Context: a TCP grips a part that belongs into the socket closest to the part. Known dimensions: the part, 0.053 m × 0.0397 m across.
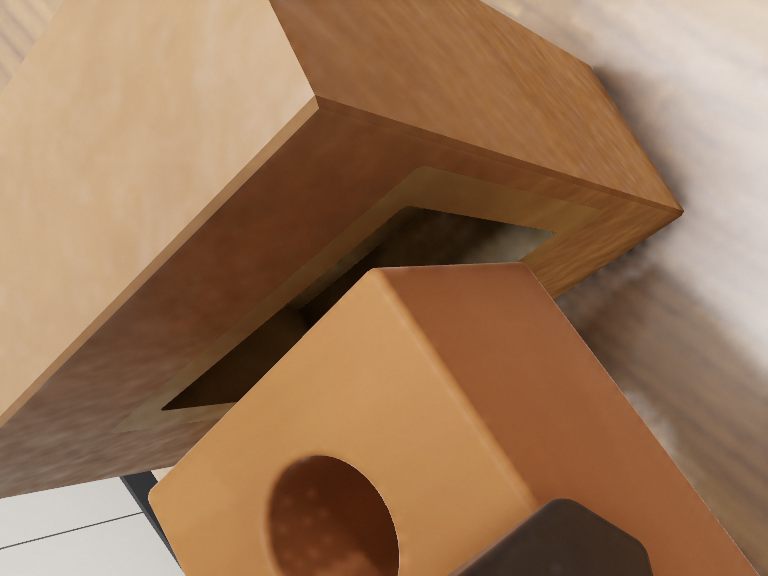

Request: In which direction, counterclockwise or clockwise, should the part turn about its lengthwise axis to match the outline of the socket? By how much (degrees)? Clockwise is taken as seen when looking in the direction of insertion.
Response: 0°

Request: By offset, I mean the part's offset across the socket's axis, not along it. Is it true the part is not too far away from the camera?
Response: Yes

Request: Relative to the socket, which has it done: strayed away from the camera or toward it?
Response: toward

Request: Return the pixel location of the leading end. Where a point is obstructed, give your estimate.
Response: (339, 372)

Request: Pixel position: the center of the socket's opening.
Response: (362, 320)

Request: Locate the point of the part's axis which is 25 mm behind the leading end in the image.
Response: (430, 521)

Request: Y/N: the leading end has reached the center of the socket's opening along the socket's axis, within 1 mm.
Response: no

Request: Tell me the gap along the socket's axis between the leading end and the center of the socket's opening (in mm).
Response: 7.2 mm

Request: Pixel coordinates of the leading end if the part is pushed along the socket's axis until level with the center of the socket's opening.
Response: (320, 330)

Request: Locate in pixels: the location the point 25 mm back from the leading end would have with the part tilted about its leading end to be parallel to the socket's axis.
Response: (408, 533)
